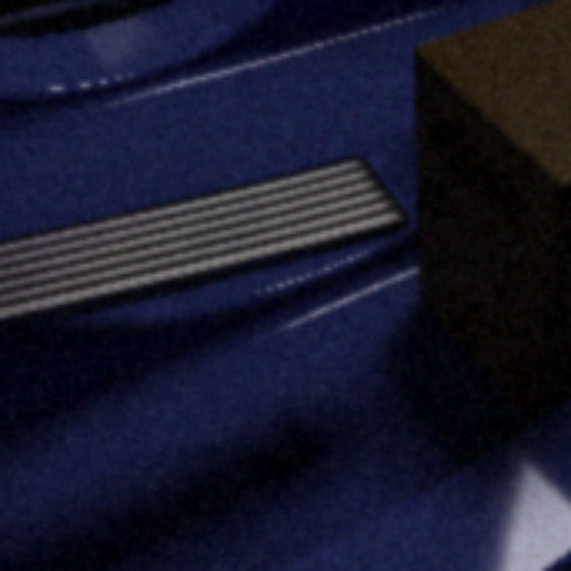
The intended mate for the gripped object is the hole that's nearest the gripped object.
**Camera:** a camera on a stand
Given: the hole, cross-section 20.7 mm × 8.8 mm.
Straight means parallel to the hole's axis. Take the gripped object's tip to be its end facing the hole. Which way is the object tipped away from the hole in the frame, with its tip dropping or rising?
dropping
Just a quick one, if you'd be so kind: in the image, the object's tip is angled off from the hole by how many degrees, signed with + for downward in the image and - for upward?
+8°
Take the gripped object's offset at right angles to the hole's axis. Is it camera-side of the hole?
No.
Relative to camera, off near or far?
Far
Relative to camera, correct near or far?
Near
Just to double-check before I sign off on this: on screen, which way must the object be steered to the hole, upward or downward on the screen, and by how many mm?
Downward, 2.7 mm
